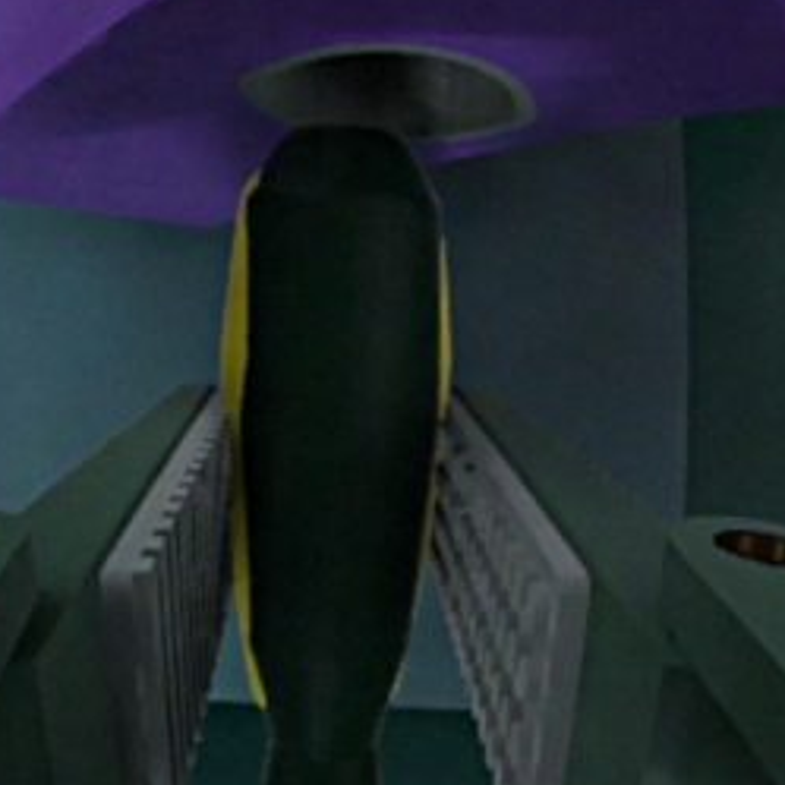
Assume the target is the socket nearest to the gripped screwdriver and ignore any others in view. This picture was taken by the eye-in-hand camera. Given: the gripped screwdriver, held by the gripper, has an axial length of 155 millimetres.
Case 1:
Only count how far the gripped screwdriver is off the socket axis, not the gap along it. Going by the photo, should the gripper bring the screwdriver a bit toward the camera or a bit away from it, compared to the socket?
A bit toward the camera, 4.3 mm.

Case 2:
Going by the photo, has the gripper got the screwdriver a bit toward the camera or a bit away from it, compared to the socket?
A bit away from the camera, 4.3 mm.

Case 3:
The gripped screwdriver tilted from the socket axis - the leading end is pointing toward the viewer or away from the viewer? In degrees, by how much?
Toward, 9°

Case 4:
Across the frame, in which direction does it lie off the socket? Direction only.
left

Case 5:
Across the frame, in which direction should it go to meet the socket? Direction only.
right
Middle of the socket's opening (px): [390, 99]
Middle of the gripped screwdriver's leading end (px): [344, 124]
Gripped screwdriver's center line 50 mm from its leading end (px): [329, 536]
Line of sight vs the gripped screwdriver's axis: 79°
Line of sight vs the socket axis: 68°
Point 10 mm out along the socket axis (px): [388, 180]
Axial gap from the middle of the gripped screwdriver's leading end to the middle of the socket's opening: 1.8 mm
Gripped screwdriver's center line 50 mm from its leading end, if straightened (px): [327, 547]
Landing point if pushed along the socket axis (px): [344, 110]
